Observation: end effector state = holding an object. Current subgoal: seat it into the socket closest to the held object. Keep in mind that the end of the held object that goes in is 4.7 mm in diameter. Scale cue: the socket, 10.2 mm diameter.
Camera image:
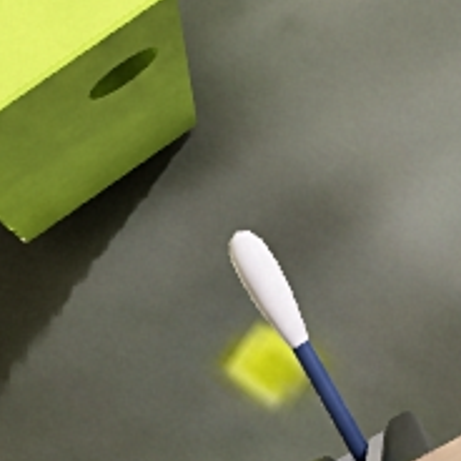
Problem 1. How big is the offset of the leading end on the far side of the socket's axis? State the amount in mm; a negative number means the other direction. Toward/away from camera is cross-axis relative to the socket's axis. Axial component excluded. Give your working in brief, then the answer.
Leading end at (236, 232), socket at (123, 73)
Gap along the axis ≈ 23.3 mm
Pushed straight in, it lands at (120, 70)
Its miss has a component of 5.0 px nearer to the camera
Scale that way ≈ 2.03 px/mm
Offset = 5.0 / 2.03 = 2.5 mm
Answer: -2.5
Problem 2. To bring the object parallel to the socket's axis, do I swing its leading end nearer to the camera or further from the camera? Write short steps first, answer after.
If it were straight, the object would be seen about 84° from end-on
It's seen about 90° from end-on
Its rear end leans 90 - 84 = 6° further from the camera, so its leading end points nearer to the camera
Answer: Further
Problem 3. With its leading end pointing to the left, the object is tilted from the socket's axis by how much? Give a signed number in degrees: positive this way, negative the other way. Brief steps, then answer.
Leading end at (236, 232)
30 mm back along its center line: (361, 453)
If it were straight, that would be at (386, 441)
The difference has a component of 27.3 px to the left
At about 8.48 px/mm, that's 27.3 / 8.48 = 3.2 mm
Its rear end leans asin(3.2 / 30) = 6° that way, so its leading end points to the right
Answer: -6
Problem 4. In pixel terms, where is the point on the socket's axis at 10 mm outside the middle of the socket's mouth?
(173, 142)
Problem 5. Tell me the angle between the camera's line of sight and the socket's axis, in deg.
77
